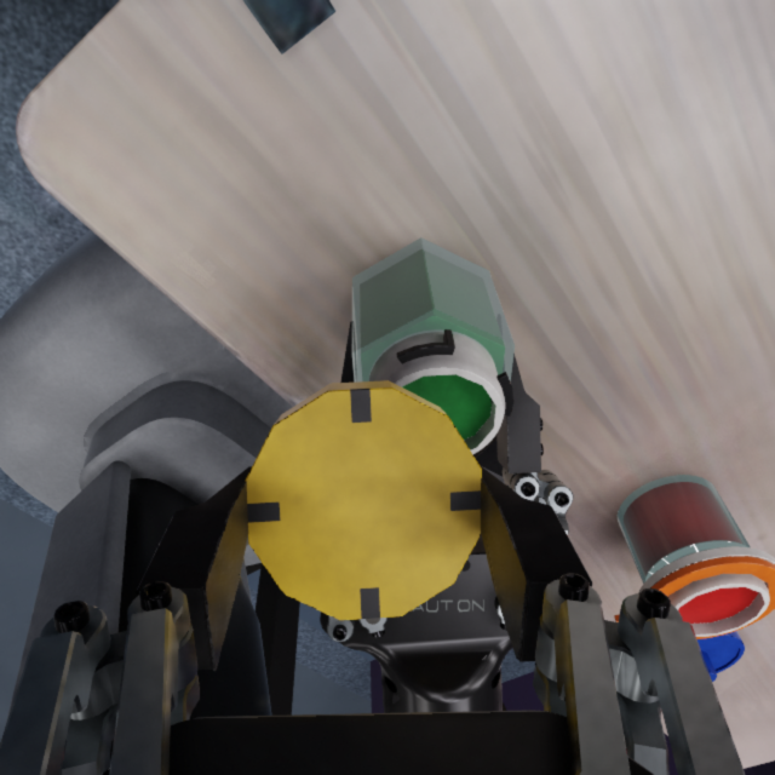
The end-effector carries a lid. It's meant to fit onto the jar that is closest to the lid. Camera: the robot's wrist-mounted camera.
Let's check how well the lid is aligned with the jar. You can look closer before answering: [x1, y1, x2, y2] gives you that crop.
[90, 220, 540, 670]
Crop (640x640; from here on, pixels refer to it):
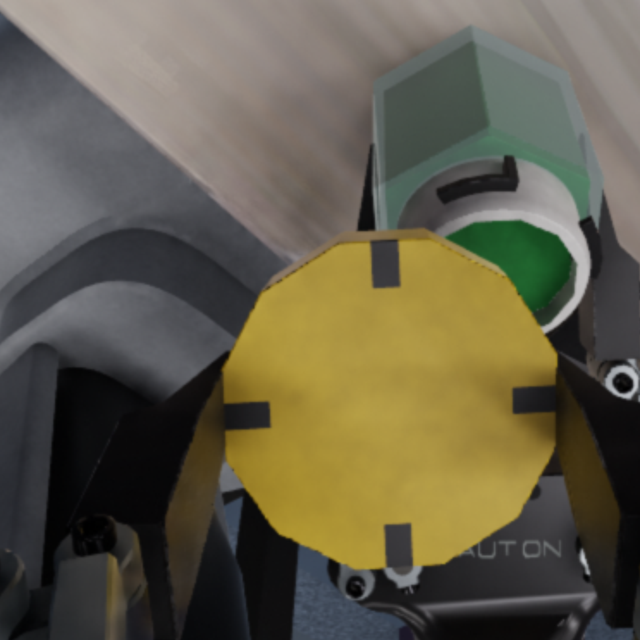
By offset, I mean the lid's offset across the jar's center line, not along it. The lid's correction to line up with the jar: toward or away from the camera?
Away
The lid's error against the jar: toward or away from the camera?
Toward
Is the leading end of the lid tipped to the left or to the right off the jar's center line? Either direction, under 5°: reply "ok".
ok
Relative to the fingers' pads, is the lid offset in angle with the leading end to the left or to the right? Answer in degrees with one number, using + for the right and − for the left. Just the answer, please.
0
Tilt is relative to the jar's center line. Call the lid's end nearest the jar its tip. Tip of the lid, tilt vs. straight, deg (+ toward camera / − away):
-33°
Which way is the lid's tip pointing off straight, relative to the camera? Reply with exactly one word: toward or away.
away
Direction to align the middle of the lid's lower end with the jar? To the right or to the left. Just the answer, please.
right
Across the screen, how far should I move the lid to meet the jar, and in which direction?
24 mm to the right
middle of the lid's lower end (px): (390, 380)
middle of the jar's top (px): (495, 284)
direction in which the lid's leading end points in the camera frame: [-0.05, -0.11, 0.99]
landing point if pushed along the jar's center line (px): (388, 271)
